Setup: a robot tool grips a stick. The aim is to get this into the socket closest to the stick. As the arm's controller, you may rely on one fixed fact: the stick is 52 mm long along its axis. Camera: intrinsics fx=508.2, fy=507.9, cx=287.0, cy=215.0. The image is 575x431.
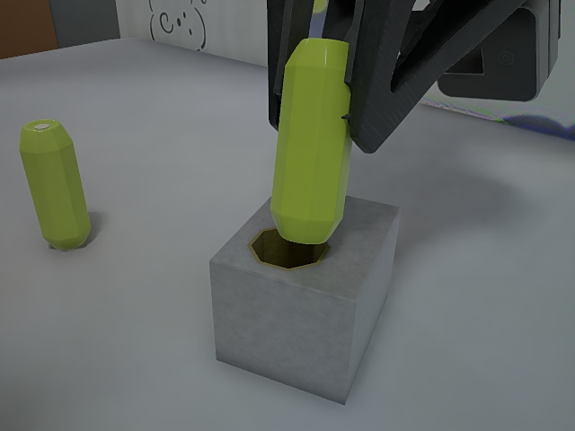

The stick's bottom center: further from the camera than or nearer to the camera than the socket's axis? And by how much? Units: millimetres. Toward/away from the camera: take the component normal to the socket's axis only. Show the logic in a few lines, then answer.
Bottom at (303, 238), socket at (288, 246)
Gap along the axis ≈ 5.1 mm
Pushed straight in, it lands at (302, 253)
Its miss has a component of 6.5 px nearer to the camera
Scale that way ≈ 2.0 px/mm
Offset = 6.5 / 2.0 = 3.2 mm
=> 3.2 mm nearer
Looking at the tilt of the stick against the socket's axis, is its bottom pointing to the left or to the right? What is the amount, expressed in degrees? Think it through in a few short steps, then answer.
Bottom at (303, 238)
50 mm back along its center line: (325, 51)
If it were straight, that would be at (311, 54)
The difference has a component of 16.1 px to the right
At about 4.12 px/mm, that's 16.1 / 4.12 = 3.9 mm
Its upper end leans asin(3.9 / 50) = 4° that way, so its bottom points to the left
=> 4 deg left
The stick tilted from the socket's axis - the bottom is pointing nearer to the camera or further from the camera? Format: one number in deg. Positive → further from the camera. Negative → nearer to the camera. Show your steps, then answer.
If it were straight, the stick would be seen about 57° from end-on
It's seen about 77° from end-on
Its upper end leans 77 - 57 = 20° further from the camera, so its bottom points nearer to the camera
=> -20
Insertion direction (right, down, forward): [-0.02, 0.86, 0.51]
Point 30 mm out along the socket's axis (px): (291, 150)
